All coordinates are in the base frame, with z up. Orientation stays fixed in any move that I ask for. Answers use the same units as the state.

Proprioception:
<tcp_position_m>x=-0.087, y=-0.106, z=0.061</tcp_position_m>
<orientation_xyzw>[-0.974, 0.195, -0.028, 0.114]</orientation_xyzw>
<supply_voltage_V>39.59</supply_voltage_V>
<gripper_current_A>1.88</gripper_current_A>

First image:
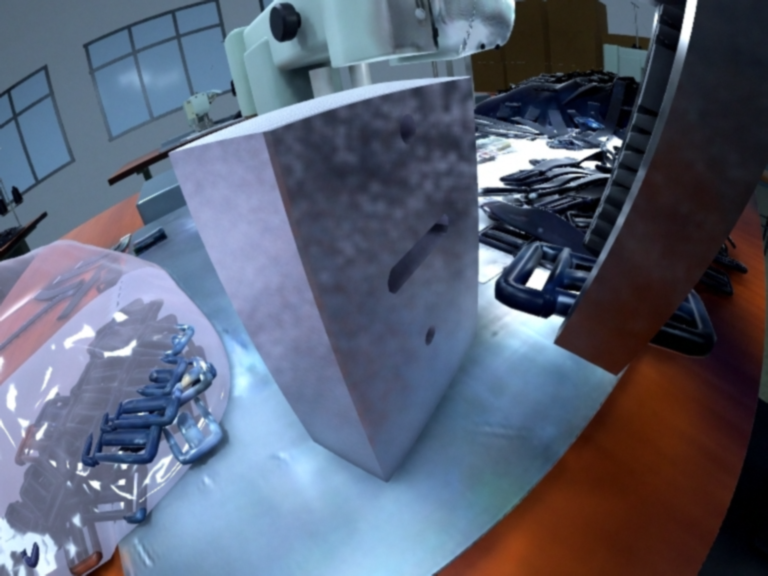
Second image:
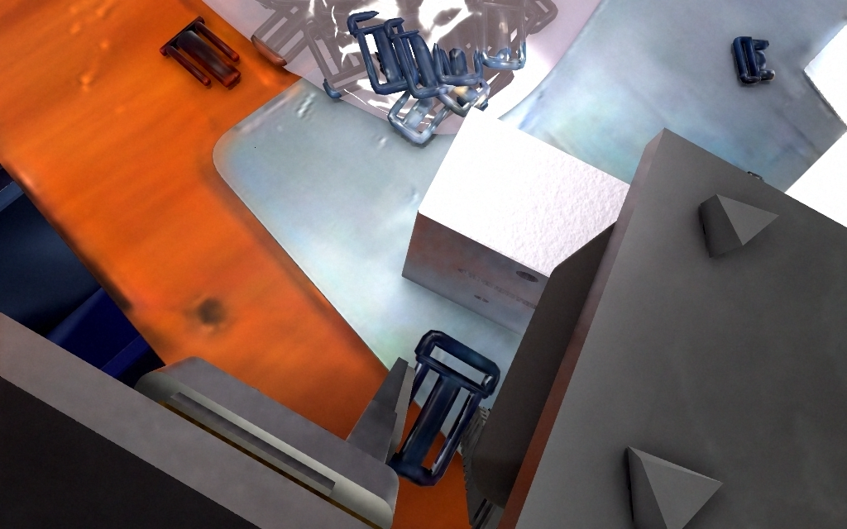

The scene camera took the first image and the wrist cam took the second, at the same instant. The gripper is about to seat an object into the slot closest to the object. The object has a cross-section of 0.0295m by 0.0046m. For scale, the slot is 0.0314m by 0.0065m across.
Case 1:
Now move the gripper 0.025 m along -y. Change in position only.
x=0.000, y=-0.025, z=0.000
